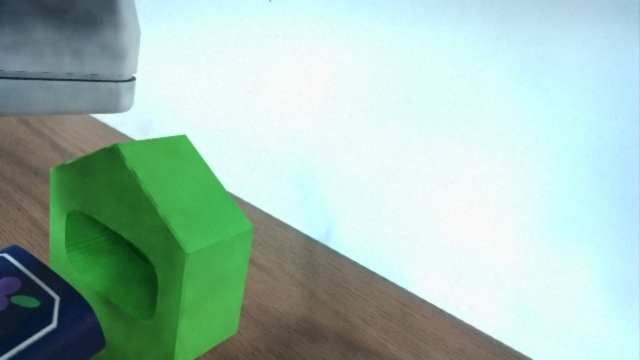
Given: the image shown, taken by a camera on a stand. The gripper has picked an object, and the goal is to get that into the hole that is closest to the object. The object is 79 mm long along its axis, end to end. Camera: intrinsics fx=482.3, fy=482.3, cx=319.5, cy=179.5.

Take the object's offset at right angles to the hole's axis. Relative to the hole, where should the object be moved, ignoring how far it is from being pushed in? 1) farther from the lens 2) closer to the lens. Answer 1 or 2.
2
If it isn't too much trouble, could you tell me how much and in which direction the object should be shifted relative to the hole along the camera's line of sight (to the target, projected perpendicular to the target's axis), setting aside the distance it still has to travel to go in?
6.3 mm toward the camera
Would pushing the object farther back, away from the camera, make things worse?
Yes
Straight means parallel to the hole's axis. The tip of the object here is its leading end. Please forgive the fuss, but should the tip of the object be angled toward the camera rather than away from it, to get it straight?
No
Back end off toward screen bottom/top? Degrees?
Toward screen bottom, 13°
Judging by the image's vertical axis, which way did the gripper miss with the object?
Down
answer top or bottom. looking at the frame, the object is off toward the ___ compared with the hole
bottom
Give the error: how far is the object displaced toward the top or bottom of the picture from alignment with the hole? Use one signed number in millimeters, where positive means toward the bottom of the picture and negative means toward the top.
+3.2 mm
